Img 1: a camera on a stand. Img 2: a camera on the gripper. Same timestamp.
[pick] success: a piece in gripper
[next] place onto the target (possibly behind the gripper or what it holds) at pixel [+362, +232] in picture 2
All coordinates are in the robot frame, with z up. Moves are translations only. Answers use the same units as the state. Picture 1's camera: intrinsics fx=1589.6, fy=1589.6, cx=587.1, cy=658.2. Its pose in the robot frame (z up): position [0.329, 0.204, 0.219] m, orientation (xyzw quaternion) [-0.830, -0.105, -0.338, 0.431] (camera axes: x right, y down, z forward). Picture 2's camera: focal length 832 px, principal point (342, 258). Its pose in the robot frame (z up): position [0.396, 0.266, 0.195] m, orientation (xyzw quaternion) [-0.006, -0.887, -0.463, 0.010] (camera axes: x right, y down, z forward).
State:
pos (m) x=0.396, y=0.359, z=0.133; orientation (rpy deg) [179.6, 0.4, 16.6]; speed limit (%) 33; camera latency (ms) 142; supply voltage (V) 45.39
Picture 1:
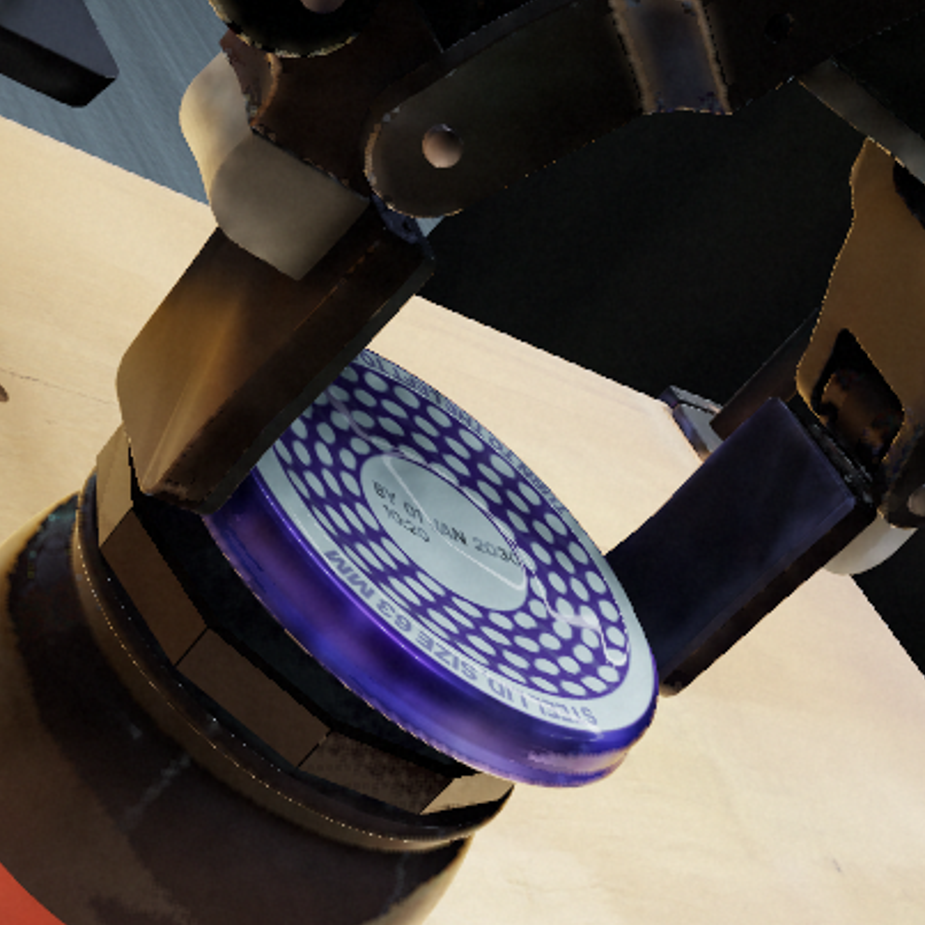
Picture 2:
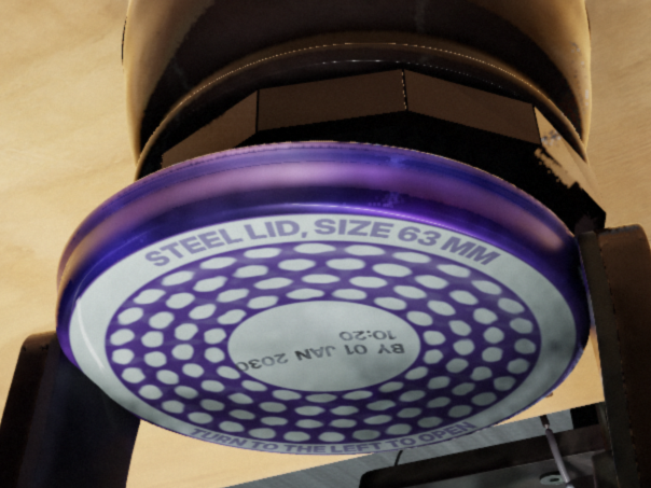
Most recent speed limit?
33%
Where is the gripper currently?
x=0.396, y=0.359, z=0.133
